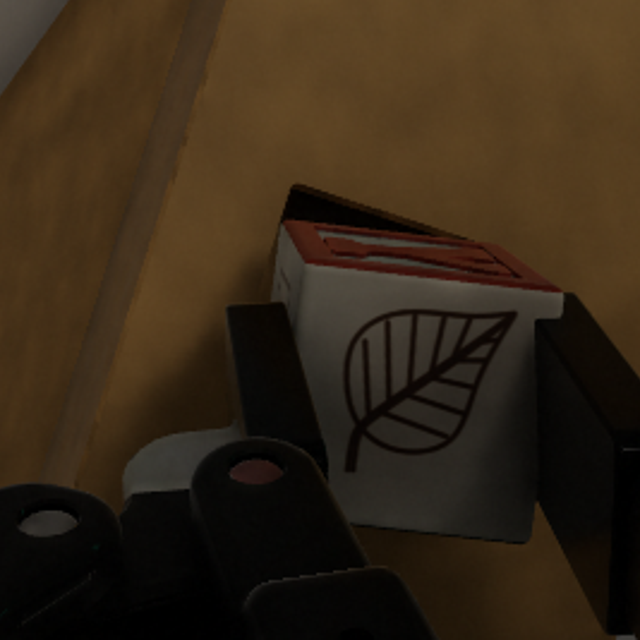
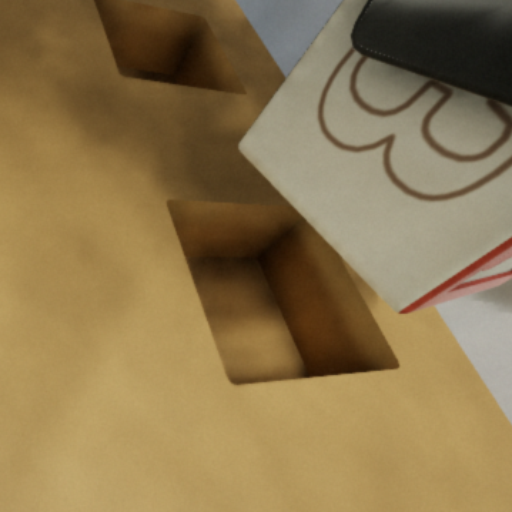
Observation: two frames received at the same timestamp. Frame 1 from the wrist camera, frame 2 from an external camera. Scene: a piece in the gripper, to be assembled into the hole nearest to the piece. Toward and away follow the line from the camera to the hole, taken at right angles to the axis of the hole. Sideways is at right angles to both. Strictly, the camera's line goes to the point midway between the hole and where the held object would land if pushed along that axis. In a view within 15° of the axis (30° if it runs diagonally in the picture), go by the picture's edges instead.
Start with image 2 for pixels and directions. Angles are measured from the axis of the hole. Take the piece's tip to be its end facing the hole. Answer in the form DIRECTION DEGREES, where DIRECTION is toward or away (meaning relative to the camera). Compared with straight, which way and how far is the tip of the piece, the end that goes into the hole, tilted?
toward 10
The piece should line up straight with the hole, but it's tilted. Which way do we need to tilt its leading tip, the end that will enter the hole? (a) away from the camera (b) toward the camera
a
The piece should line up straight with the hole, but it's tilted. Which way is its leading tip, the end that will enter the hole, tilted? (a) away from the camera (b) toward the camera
b
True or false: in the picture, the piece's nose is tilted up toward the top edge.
False
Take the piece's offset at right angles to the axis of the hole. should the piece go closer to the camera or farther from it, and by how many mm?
closer to the camera, 3 mm
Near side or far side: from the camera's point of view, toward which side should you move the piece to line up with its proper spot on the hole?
Near side
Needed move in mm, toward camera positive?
3 mm
